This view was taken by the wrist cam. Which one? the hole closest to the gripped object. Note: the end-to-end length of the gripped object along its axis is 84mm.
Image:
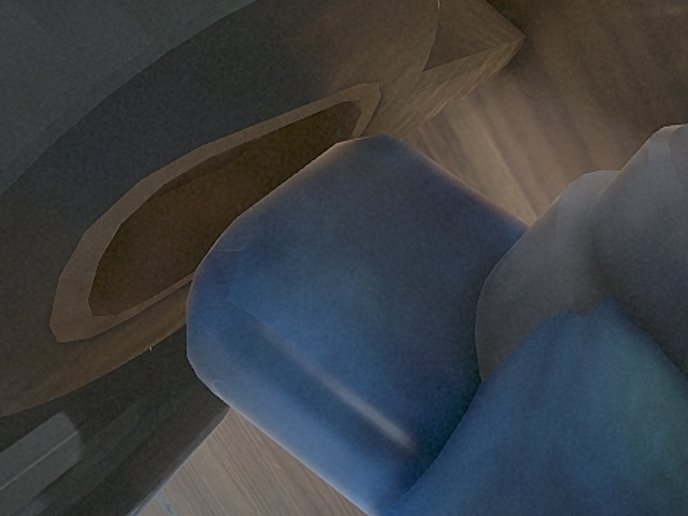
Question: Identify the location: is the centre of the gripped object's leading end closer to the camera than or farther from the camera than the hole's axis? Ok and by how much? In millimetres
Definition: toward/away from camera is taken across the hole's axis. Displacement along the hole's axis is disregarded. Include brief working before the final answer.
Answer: Leading end at (268, 212), hole at (246, 199)
Gap along the axis ≈ 3.7 mm
Pushed straight in, it lands at (246, 189)
Its miss has a component of 7.9 px closer to the camera
Scale that way ≈ 2.74 px/mm
Offset = 7.9 / 2.74 = 2.9 mm
=> closer, 2.9 mm
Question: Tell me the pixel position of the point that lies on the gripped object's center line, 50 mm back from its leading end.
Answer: (649, 490)
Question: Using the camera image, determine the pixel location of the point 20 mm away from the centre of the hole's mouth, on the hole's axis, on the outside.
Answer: (363, 321)
